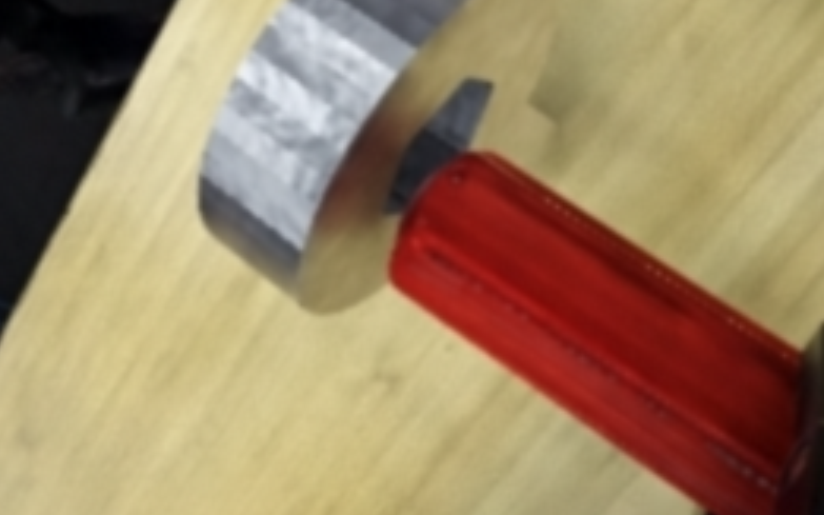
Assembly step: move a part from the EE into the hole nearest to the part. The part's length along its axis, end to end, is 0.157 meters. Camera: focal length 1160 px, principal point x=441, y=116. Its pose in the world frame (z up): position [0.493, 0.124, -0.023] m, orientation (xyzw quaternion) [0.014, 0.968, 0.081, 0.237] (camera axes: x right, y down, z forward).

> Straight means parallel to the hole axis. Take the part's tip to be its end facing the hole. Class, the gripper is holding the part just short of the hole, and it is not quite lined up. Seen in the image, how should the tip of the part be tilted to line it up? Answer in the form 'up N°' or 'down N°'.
up 2°

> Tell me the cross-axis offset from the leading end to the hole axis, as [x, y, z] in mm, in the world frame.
[-3.8, -6.0, -6.7]

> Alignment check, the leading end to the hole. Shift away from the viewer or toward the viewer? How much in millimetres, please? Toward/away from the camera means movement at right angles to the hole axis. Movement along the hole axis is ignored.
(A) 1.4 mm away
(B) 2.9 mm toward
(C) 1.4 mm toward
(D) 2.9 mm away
D

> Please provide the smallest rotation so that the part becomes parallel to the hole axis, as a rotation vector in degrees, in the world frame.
[1, 2, -1]

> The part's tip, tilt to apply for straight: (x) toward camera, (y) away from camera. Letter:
y

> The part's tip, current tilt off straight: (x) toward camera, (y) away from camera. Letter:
x

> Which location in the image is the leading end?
x=417, y=200

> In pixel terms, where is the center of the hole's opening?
x=439, y=148

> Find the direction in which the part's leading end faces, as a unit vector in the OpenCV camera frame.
[-0.81, -0.52, 0.28]

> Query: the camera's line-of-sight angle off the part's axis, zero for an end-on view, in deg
75

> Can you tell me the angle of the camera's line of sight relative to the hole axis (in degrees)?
73

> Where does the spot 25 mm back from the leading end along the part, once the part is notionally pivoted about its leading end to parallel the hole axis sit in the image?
x=539, y=288

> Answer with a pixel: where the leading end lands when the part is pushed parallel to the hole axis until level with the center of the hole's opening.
x=403, y=190
